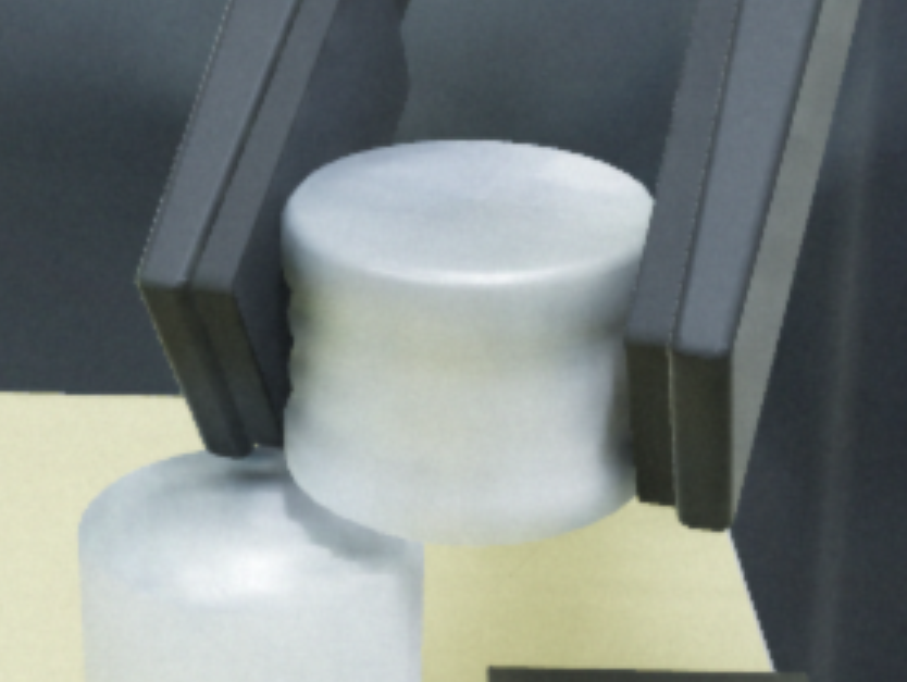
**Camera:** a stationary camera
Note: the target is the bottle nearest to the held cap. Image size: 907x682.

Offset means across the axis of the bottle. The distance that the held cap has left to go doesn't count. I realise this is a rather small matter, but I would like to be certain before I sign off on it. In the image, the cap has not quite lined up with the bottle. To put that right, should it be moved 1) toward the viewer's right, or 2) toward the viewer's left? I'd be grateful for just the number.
2
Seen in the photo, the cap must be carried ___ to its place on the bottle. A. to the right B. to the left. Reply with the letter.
B
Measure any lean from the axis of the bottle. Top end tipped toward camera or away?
toward
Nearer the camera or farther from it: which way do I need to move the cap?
Nearer the camera.
